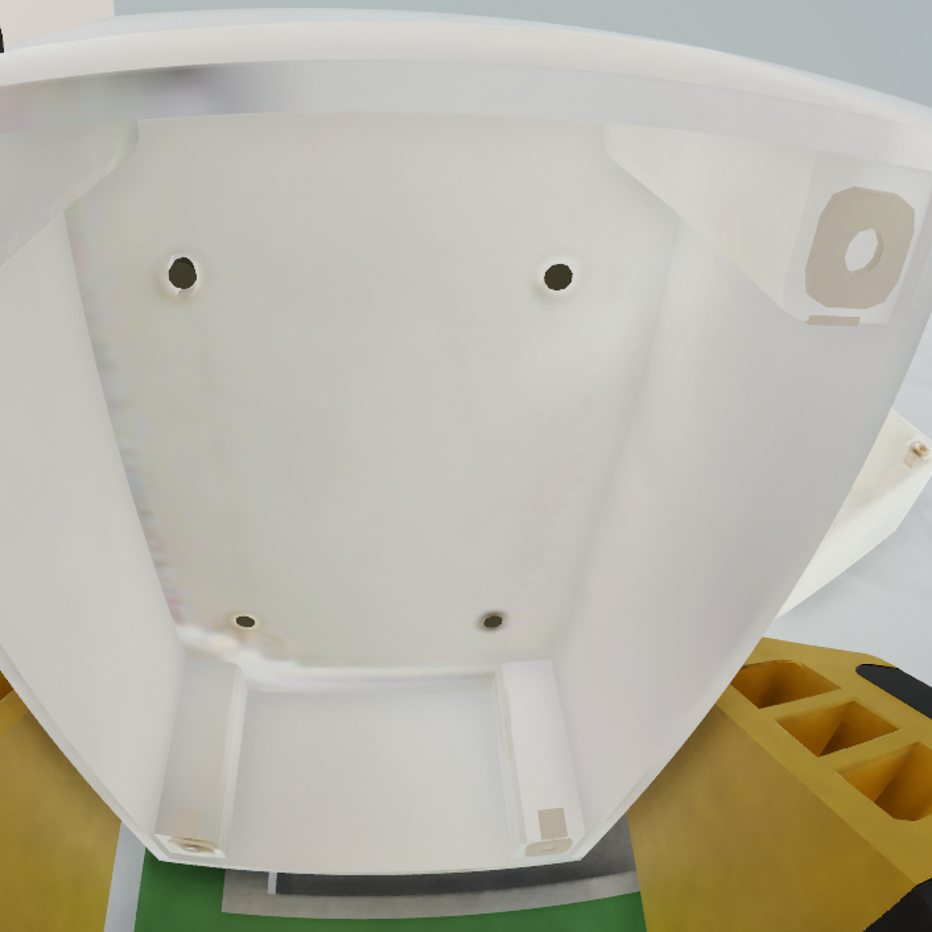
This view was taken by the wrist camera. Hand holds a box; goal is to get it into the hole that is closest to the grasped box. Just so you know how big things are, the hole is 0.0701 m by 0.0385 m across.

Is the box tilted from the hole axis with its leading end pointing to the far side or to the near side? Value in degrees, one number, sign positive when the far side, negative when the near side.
1

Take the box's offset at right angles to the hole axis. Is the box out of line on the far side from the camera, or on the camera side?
On the camera side, 3.9 mm.

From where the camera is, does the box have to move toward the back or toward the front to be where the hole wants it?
back

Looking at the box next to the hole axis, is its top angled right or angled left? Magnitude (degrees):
0°
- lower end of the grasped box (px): (369, 777)
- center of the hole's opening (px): (464, 796)
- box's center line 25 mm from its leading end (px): (369, 718)
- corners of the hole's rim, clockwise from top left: (279, 709), (621, 695), (661, 865), (267, 893)
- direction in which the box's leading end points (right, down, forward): [-0.01, 0.82, 0.57]
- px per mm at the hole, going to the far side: 4.8
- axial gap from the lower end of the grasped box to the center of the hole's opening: 12.2 mm
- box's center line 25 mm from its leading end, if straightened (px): (371, 716)
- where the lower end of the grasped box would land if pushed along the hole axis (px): (369, 799)
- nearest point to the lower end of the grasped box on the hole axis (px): (472, 774)
